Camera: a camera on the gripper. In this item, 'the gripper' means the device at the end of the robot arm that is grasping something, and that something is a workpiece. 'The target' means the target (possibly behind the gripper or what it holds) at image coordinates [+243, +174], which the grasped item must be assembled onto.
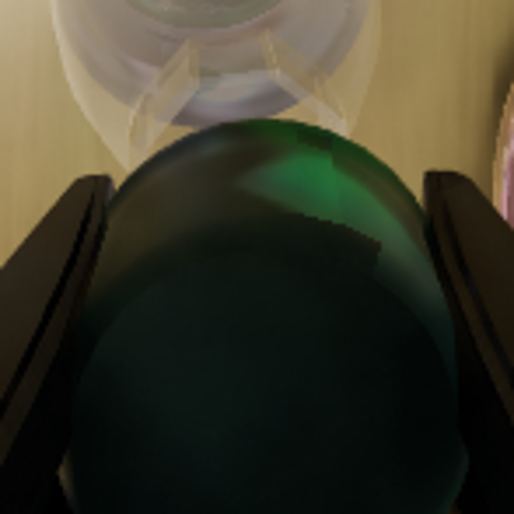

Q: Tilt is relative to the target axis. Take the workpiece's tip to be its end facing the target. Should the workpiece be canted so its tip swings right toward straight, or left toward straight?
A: Left
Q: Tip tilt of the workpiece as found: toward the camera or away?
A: As found, the tip is tilted 2.3° away from the camera.
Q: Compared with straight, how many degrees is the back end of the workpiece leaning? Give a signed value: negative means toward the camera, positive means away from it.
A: -2.3°
